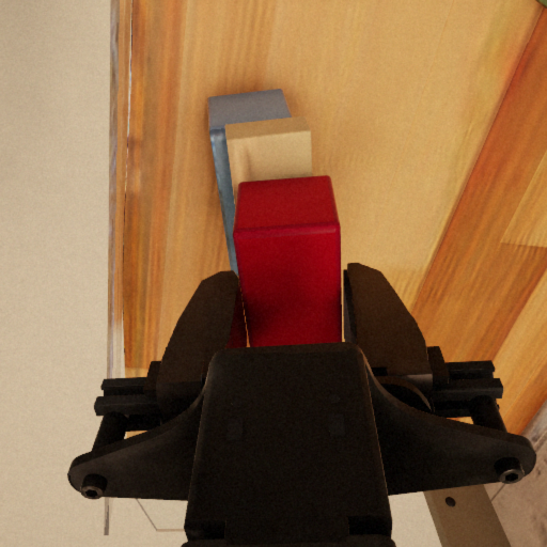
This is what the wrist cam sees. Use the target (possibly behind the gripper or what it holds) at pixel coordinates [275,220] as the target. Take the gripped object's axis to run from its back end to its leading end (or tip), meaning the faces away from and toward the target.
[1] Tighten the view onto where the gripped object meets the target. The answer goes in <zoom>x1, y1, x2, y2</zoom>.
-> <zoom>80, 30, 420, 370</zoom>
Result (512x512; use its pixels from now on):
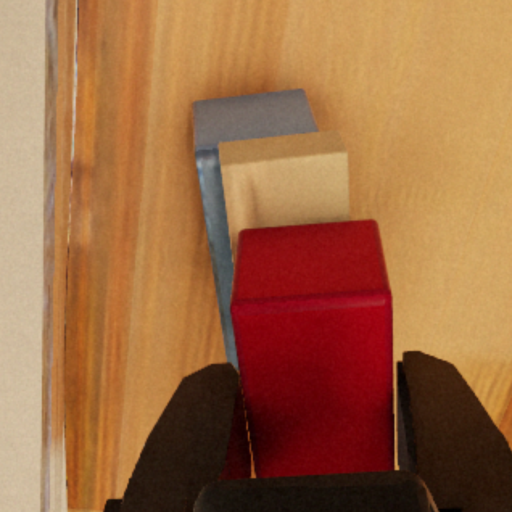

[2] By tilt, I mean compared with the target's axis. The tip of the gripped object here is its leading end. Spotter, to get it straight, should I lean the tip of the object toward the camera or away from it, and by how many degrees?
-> Toward the camera, 2°

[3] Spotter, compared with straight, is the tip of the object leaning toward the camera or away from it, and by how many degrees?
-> Away from the camera, 2°

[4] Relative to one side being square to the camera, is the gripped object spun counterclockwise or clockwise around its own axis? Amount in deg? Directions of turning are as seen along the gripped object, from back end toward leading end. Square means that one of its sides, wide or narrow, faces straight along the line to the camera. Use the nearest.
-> 2° counterclockwise

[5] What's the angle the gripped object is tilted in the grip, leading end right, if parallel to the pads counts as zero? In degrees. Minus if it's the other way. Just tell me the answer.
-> -1

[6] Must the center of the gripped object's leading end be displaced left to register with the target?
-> Yes

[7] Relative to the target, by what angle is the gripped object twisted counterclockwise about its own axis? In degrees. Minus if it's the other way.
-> 1

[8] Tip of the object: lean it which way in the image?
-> Left

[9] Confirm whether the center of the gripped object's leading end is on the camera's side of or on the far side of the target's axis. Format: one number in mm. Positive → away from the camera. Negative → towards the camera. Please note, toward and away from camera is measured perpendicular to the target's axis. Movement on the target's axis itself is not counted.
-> 14.0
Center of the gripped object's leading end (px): (317, 341)
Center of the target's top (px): (294, 287)
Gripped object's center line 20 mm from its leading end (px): (319, 396)
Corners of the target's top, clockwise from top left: (218, 165), (350, 151), (356, 387), (249, 399)
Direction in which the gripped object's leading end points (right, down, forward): [0.00, -0.59, 0.81]
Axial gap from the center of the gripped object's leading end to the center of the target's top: 1.8 mm
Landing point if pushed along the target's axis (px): (316, 336)
